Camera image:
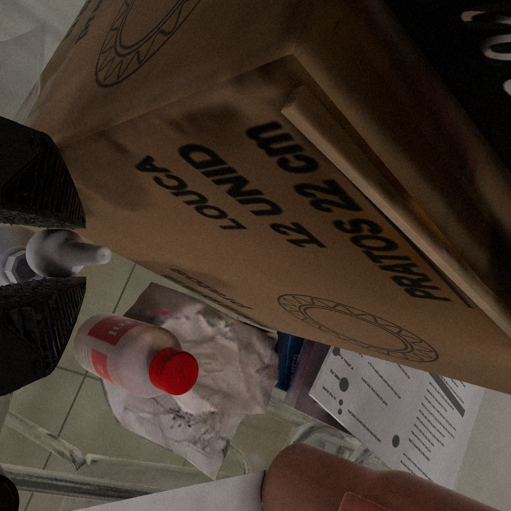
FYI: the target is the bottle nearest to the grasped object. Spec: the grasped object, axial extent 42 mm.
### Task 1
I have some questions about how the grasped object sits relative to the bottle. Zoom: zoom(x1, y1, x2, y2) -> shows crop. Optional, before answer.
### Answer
zoom(0, 170, 150, 320)
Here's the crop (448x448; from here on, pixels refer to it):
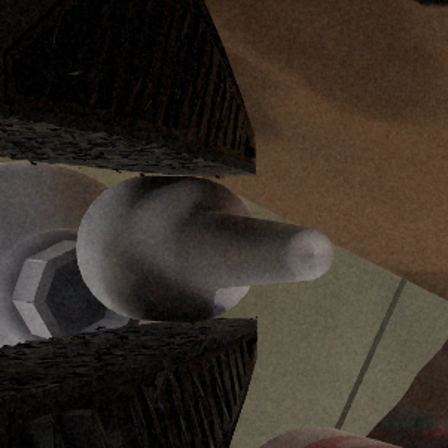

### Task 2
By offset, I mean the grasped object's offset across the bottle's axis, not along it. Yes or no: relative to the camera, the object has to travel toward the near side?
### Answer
Yes

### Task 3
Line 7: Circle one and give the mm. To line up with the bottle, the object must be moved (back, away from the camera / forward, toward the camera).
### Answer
Forward, toward the camera, 4.4 mm

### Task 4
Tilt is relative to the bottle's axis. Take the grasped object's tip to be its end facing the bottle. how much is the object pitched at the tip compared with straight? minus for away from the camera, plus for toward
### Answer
+7°

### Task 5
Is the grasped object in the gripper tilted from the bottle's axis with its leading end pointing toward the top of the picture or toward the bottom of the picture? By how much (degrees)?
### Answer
1° down

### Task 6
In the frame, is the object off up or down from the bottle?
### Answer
up

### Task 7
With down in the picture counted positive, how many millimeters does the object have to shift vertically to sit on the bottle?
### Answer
7.3 mm
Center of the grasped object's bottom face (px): (146, 248)
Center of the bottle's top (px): (92, 296)
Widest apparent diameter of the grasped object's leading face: 144 px
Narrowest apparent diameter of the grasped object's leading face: 141 px
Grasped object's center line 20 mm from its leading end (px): (219, 250)
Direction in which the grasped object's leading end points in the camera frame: [-0.75, -0.02, 0.66]
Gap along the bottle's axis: 5.7 mm
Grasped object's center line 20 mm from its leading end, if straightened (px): (198, 251)
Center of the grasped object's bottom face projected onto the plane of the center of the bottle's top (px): (133, 247)
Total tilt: 8°
